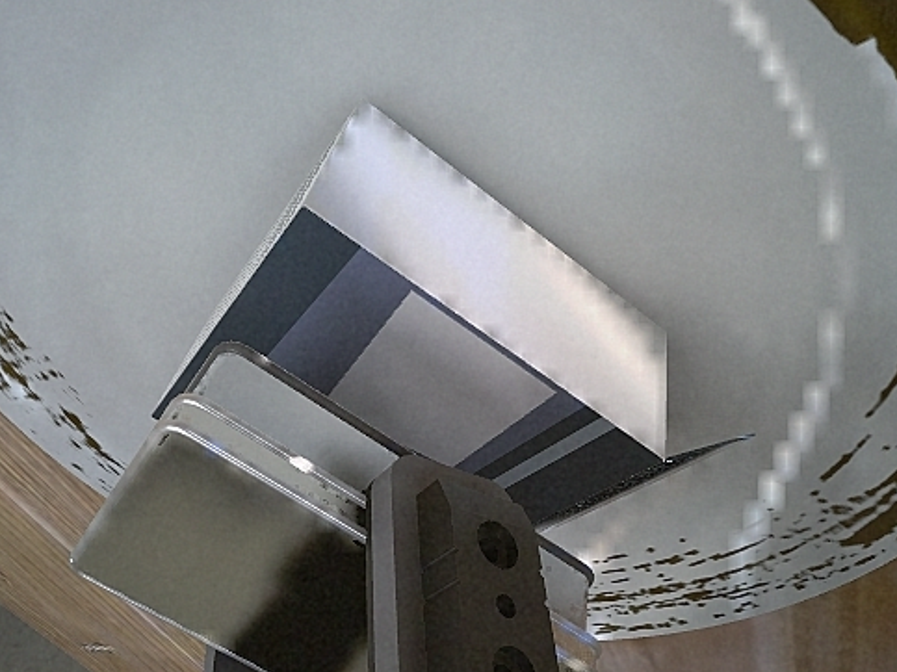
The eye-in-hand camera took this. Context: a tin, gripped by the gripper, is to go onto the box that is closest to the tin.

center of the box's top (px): [381, 438]
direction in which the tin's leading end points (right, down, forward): [0.25, -0.68, 0.69]
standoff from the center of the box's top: 27.5 mm
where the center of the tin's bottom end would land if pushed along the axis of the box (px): [385, 411]

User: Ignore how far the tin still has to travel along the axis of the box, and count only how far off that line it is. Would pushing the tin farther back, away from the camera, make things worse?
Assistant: No

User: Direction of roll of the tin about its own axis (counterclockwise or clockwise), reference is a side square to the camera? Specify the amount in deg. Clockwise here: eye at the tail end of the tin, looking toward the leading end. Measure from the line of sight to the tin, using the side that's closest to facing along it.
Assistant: clockwise, 20°

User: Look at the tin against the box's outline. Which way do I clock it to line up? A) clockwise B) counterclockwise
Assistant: A

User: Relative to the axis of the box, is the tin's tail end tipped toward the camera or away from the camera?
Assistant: toward
